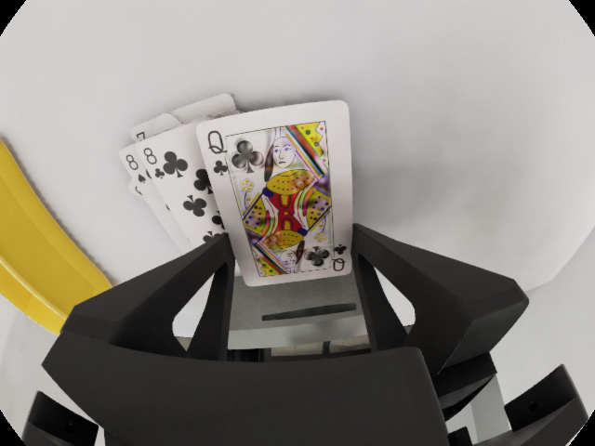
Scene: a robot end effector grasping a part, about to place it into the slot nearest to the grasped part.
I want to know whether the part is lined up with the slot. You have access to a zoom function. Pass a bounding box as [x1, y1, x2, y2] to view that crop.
[160, 40, 460, 340]
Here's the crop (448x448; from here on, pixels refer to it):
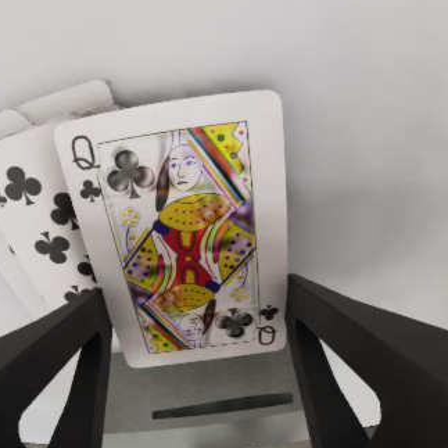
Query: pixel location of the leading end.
[207, 360]
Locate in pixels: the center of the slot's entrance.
[221, 406]
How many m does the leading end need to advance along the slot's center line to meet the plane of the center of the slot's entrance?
0.0342 m
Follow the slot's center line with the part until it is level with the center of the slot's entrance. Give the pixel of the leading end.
[220, 402]
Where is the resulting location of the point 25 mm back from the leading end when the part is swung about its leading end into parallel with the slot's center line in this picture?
[193, 314]
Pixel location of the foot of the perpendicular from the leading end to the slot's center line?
[209, 364]
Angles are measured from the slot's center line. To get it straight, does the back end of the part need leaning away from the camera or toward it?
Toward the camera
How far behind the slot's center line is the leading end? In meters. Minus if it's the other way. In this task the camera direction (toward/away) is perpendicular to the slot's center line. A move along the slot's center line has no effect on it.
0.0022
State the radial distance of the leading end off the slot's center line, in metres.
0.0022
